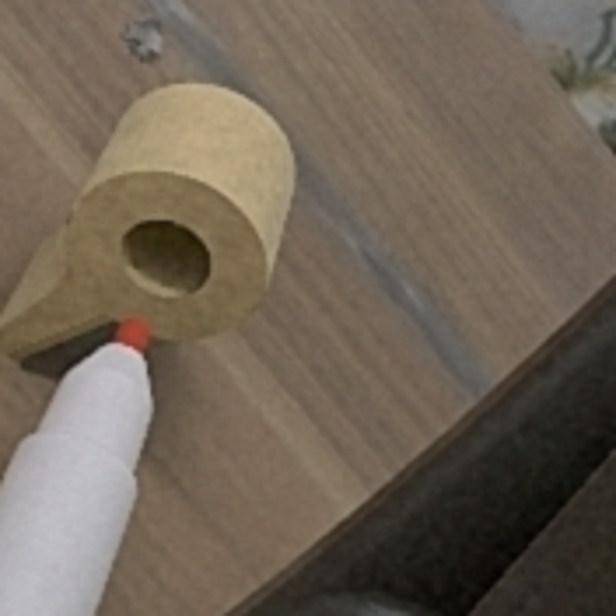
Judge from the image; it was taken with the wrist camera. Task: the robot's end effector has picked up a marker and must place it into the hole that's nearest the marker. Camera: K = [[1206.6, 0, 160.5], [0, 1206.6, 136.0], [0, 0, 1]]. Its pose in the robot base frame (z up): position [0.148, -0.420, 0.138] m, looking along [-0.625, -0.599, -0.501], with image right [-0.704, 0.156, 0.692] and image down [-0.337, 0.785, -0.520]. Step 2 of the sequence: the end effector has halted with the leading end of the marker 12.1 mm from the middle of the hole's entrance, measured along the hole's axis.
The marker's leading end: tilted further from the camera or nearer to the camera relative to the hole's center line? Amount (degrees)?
nearer, 9.6°
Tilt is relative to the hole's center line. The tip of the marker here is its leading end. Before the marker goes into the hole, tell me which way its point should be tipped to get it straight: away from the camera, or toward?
Away
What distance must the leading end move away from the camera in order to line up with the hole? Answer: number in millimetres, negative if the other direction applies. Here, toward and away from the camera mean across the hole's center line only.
-2.2
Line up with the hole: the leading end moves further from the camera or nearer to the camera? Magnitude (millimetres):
nearer, 2.2 mm
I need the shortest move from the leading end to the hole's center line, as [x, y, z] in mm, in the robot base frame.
[0.7, -0.4, 2.0]
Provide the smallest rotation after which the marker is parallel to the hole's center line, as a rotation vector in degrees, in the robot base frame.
[7, -4, -4]
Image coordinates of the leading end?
(139, 318)
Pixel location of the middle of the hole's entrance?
(165, 259)
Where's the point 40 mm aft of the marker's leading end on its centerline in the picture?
(41, 560)
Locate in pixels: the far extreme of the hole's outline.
(151, 293)
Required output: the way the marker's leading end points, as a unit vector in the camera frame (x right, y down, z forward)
[0.28, -0.62, 0.73]
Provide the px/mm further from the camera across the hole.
5.2
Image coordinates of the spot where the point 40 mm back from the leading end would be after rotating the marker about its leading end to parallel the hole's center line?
(54, 530)
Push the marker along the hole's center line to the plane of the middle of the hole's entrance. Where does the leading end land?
(159, 269)
